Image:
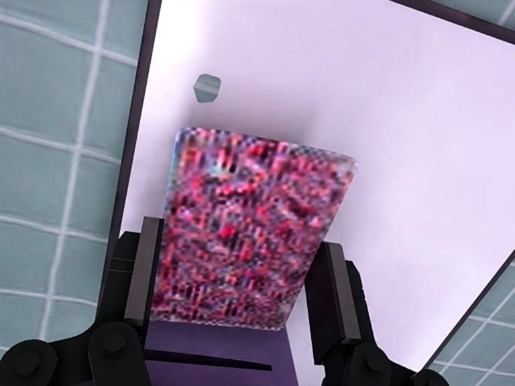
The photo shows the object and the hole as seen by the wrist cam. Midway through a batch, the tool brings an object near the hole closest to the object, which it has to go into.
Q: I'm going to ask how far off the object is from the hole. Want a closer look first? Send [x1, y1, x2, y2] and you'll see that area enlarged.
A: [40, 60, 360, 380]
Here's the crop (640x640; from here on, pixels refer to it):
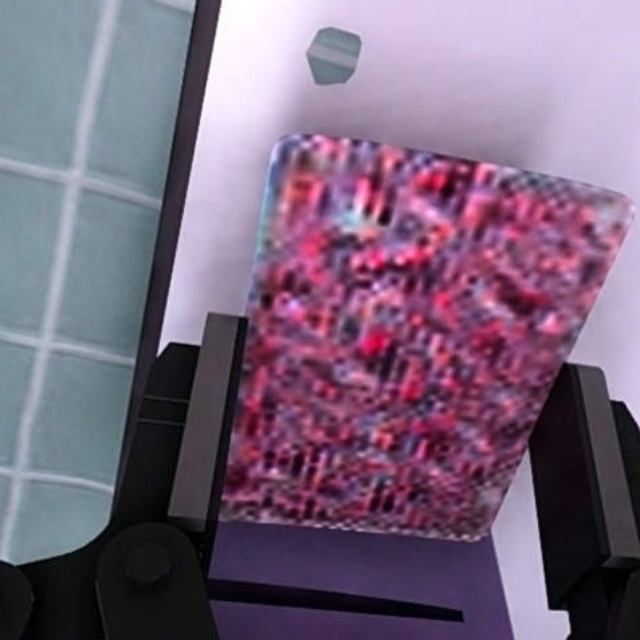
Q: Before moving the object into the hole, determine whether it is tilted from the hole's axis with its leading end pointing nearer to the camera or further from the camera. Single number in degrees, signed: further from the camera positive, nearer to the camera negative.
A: 3.6
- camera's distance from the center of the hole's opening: 19.5 cm
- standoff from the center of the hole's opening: 19 mm
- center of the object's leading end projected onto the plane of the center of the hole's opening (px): [332, 588]
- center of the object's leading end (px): [352, 529]
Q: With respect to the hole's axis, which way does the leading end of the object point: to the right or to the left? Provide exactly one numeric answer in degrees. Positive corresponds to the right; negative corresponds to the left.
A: 1.3
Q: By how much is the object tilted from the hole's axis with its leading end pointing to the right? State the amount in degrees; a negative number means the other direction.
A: 1.3
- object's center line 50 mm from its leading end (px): [409, 346]
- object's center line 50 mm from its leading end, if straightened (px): [418, 338]
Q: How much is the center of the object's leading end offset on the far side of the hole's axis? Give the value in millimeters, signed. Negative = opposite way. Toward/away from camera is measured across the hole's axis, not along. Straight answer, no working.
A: 3
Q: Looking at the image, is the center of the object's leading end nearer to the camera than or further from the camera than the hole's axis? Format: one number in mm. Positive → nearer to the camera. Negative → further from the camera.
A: -3
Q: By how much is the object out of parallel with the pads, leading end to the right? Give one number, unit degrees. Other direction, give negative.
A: 0.0
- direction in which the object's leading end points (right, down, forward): [-0.25, 0.81, 0.54]
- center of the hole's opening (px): [328, 599]
